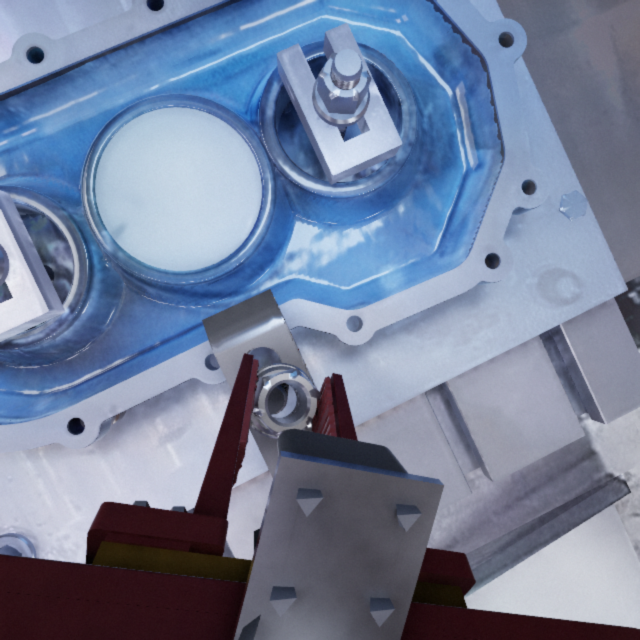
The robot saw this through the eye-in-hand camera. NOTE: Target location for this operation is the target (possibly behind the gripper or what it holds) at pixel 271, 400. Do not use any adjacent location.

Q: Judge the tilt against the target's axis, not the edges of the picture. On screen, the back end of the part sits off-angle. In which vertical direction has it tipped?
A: Up
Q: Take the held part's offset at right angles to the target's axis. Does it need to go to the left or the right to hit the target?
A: left
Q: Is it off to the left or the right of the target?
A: right
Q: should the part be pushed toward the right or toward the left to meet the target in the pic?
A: toward the left
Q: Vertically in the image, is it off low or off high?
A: High
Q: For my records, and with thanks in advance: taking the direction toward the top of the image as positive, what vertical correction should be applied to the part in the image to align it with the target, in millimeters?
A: -2 mm
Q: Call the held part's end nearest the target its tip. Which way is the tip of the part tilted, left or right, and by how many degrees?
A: Left, 10 degrees
